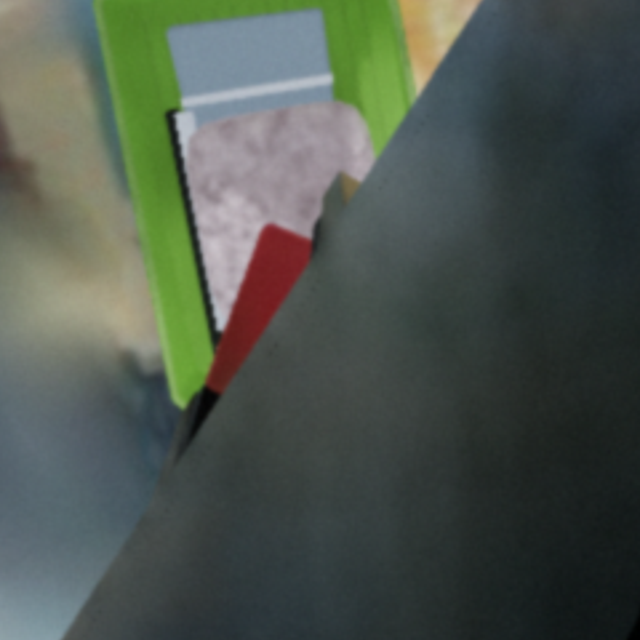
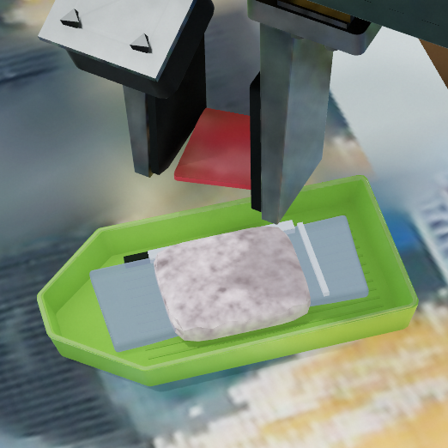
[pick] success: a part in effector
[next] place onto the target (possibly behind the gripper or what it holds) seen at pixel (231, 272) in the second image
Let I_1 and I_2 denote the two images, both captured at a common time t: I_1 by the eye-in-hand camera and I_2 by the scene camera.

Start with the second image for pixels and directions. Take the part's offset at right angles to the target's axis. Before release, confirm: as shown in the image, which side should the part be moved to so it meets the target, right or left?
Left

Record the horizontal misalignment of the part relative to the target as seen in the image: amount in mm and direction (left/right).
2.2 mm right

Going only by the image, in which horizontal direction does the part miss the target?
Rightward

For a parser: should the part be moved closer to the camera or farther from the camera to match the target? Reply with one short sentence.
It should be moved farther from the camera.

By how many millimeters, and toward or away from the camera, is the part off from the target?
8.4 mm toward the camera.

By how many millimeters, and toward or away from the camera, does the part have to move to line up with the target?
8.4 mm away from the camera.
